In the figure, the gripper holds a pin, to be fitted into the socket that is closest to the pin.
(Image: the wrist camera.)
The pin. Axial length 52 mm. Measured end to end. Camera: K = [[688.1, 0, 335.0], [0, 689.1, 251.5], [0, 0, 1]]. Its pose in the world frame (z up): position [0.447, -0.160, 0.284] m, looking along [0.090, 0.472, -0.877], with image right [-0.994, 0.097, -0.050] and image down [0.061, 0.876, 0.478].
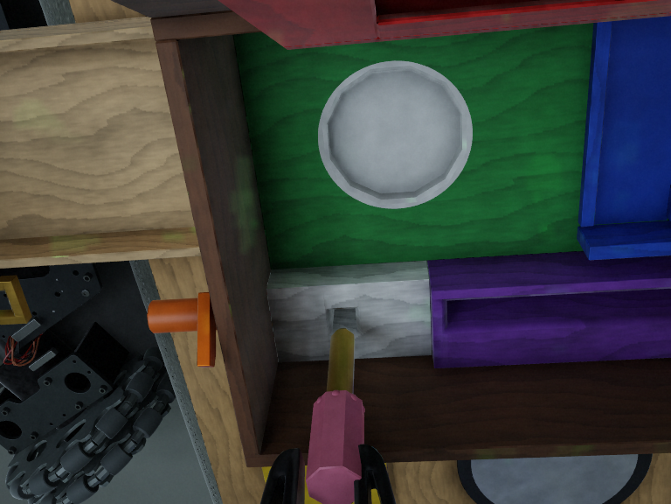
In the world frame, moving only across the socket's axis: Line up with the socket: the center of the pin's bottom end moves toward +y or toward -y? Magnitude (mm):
2.3 mm +y
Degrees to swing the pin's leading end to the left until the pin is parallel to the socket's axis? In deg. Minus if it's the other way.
-0.4
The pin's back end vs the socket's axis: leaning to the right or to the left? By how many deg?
0.4° right
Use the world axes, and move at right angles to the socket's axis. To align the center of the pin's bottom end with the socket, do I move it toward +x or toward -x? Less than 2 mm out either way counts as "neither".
neither
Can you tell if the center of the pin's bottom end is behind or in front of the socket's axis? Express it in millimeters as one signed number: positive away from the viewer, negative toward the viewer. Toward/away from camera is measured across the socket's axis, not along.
-2.3
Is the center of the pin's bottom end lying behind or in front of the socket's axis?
In front
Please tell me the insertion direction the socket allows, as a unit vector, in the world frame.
[0.00, 0.00, -1.00]
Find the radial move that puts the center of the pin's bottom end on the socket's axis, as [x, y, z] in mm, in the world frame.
[0.5, 2.3, 0.0]
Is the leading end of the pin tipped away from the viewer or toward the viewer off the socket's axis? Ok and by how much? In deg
0.6° toward
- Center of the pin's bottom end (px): [343, 332]
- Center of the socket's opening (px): [343, 321]
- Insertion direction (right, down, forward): [0.05, -0.48, 0.88]
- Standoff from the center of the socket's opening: 8.3 mm
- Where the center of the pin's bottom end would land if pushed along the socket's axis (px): [344, 314]
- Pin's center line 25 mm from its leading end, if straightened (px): [339, 395]
